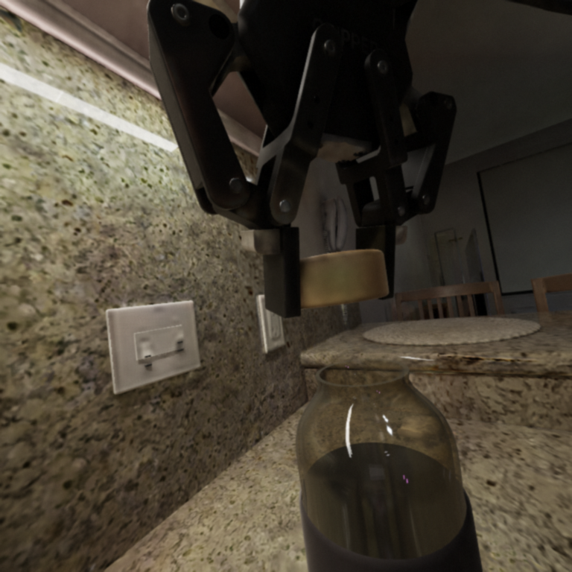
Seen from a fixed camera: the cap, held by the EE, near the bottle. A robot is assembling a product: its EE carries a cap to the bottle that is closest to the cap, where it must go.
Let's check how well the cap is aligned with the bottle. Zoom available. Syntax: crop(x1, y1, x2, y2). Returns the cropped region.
crop(220, 220, 450, 450)
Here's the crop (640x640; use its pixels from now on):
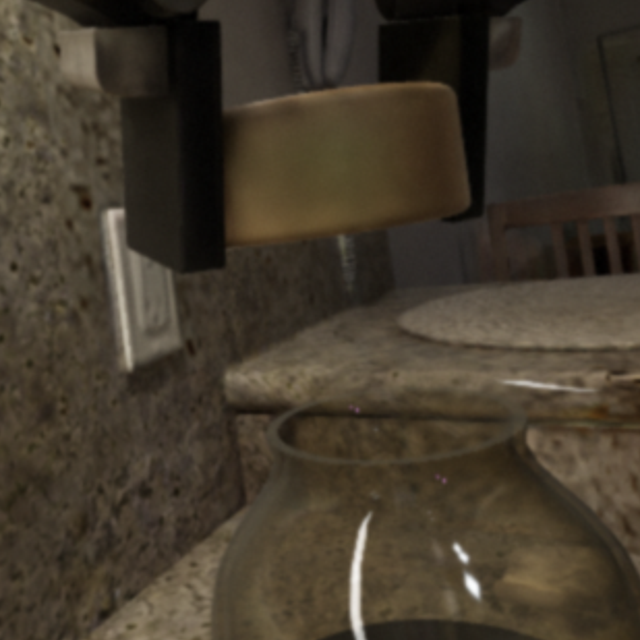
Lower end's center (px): (320, 229)
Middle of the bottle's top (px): (390, 419)
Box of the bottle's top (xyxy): [265, 385, 527, 464]
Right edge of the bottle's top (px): (525, 408)
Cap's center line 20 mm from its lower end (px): (304, 116)
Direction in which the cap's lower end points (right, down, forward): [0.13, 0.99, -0.03]
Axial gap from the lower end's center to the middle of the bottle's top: 31.8 mm
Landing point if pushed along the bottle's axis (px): (347, 413)

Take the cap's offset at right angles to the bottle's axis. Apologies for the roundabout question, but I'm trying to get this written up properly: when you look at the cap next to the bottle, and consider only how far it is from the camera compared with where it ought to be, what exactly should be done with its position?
Move it closer to the camera

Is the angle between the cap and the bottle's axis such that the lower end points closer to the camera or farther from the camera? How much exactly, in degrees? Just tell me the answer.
Farther, 1 degree

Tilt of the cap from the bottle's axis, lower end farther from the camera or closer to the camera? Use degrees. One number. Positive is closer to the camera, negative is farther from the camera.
-1
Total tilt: 2 degrees
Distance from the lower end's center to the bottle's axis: 8.6 mm
